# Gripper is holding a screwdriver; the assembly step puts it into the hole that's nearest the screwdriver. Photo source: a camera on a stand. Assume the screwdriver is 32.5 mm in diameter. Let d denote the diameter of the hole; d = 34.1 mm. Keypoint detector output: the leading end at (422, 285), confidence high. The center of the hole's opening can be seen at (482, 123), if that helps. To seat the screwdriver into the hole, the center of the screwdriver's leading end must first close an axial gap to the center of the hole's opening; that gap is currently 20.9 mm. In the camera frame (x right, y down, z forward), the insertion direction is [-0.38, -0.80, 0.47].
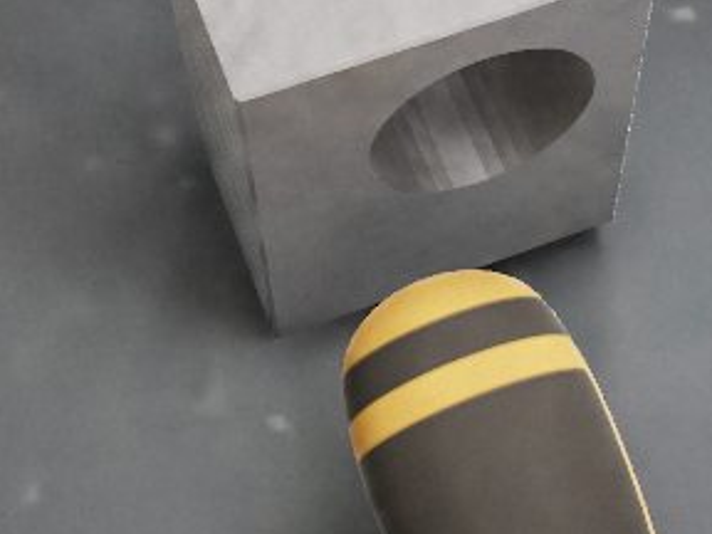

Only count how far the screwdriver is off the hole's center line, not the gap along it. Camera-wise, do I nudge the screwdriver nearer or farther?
farther
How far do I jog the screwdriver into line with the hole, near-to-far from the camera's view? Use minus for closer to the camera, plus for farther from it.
+5 mm
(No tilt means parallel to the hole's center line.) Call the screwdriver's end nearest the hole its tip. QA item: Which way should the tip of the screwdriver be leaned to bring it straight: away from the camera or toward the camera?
The tip should be leaned 9.0° away from the camera.
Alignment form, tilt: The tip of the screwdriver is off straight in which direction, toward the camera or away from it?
The tip is off straight by 9.0° toward the camera.
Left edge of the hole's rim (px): (369, 173)
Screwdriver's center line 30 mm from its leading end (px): (505, 501)
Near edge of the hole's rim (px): (462, 67)
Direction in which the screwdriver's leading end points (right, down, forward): [-0.37, -0.87, 0.33]
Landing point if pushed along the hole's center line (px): (367, 155)
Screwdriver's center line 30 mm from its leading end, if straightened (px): (508, 491)
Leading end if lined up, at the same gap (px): (540, 249)
